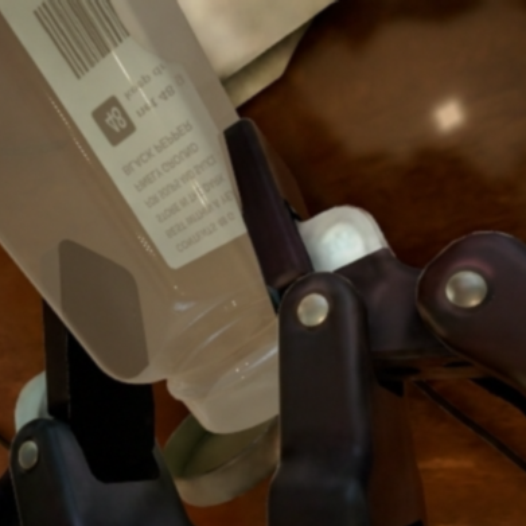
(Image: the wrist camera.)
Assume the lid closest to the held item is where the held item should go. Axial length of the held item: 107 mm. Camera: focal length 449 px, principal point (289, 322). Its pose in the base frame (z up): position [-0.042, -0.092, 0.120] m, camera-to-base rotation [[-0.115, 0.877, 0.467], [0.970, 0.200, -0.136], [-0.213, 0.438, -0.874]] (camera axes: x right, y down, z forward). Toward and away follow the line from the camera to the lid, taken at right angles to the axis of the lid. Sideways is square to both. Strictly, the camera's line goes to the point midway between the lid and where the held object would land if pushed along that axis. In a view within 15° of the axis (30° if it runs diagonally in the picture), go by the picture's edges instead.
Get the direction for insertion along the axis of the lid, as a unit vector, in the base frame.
[0.80, 0.60, -0.01]
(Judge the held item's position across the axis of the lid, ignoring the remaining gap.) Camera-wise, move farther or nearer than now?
Farther
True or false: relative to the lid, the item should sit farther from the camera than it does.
True
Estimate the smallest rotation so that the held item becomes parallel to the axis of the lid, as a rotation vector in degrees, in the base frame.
[1, -2, 2]
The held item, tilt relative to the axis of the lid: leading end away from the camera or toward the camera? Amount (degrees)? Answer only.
Away, 3°
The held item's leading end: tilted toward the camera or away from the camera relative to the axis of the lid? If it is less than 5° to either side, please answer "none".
none
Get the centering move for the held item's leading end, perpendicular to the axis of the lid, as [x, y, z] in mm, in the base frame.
[14.6, -19.6, -9.5]
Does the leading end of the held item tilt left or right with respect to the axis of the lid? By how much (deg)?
0°
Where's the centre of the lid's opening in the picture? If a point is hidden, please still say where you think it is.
(225, 420)
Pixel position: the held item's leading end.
(264, 379)
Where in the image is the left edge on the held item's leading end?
(201, 423)
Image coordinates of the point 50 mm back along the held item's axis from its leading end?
(144, 191)
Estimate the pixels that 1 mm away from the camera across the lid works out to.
1.4
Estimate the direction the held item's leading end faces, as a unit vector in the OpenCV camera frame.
[0.47, 0.81, 0.35]
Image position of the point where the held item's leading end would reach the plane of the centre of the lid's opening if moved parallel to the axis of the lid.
(289, 416)
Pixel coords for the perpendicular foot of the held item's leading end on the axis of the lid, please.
(202, 388)
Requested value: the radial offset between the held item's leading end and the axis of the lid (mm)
26.2 mm
